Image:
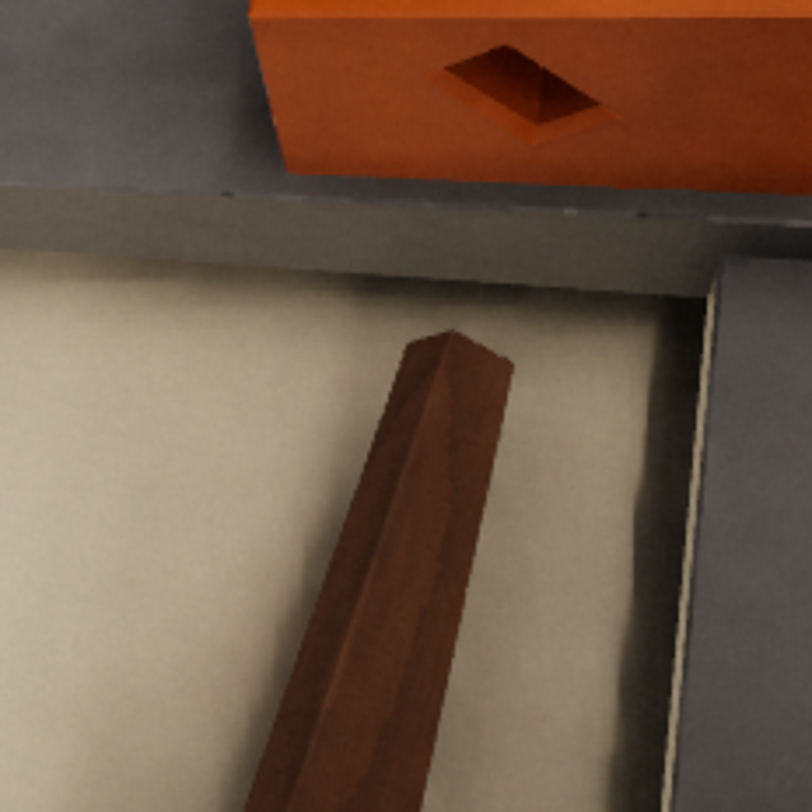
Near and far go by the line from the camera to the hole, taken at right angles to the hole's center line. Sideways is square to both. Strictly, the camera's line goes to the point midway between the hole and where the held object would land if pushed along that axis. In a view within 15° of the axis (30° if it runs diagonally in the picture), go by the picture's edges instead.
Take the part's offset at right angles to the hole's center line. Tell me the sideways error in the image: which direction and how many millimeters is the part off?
Left, 1.5 mm
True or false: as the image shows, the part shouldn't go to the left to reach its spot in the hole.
True
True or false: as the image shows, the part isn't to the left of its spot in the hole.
False
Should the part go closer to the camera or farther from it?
Closer
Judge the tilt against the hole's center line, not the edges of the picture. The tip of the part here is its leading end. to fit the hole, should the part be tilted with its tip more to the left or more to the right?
left
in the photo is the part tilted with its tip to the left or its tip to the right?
right
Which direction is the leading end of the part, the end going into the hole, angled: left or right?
right
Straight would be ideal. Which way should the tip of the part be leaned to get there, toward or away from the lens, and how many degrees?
Toward the lens, 4°
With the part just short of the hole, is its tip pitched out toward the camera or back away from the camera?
Back away from the camera
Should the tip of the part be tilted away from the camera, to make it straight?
No
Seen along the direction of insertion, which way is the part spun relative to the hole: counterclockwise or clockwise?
It's spun counterclockwise.
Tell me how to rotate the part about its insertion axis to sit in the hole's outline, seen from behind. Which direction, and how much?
Clockwise, 9 degrees
